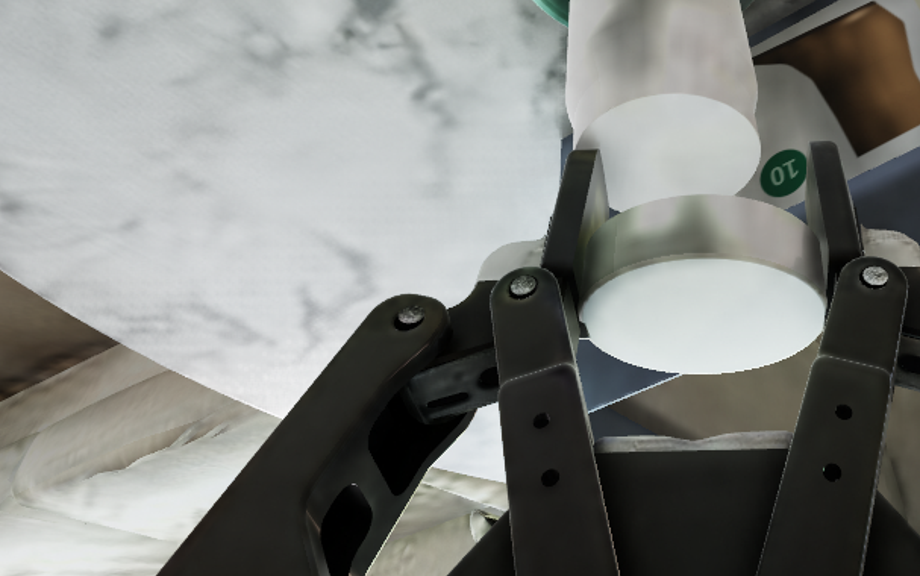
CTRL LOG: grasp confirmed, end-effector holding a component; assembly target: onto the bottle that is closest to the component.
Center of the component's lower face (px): (703, 264)
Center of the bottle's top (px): (668, 160)
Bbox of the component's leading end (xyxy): [584, 193, 822, 320]
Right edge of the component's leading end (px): (822, 260)
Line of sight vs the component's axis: 59°
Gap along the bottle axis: 28 mm
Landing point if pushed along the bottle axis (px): (692, 164)
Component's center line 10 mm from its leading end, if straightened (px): (708, 306)

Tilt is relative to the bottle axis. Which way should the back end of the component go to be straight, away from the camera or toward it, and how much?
Toward the camera, 2 degrees.

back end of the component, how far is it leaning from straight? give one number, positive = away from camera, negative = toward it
+2°

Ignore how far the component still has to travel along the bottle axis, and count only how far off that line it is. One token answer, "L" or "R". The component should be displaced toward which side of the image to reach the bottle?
L

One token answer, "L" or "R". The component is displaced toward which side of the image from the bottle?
R

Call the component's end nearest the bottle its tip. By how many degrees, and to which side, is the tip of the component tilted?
5° to the right
